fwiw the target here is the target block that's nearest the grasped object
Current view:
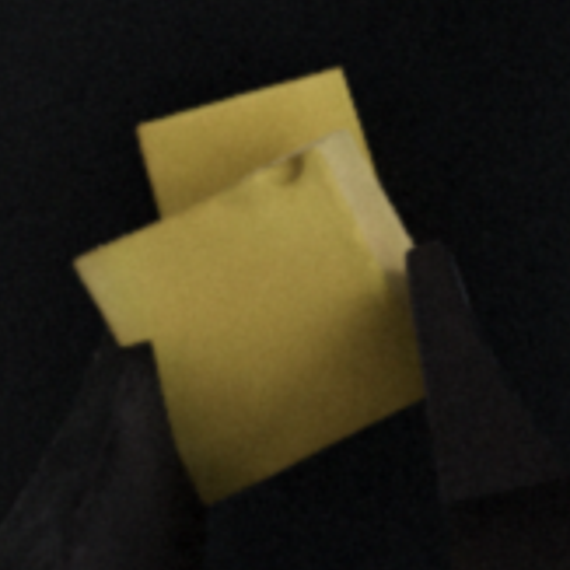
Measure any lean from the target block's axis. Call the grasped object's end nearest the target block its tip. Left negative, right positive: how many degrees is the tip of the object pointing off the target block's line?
9°
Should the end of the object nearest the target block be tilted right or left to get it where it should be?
left
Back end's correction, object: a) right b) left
a
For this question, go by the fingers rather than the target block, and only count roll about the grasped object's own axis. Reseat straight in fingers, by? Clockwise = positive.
+14°
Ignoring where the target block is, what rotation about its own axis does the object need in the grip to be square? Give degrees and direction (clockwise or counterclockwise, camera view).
14° clockwise
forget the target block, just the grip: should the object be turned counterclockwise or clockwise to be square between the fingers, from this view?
clockwise
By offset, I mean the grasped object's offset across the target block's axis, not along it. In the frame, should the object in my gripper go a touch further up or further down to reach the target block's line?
up
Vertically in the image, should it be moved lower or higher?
Higher
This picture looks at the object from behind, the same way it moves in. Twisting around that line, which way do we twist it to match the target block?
Clockwise.
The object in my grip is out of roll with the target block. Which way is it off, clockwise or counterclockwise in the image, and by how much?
Counterclockwise, by 12°.
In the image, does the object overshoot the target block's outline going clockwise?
No.
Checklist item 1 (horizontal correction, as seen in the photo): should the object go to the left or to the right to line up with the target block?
Left
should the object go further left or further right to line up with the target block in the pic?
further left
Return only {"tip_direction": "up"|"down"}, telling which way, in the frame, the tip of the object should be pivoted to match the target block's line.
{"tip_direction": "down"}
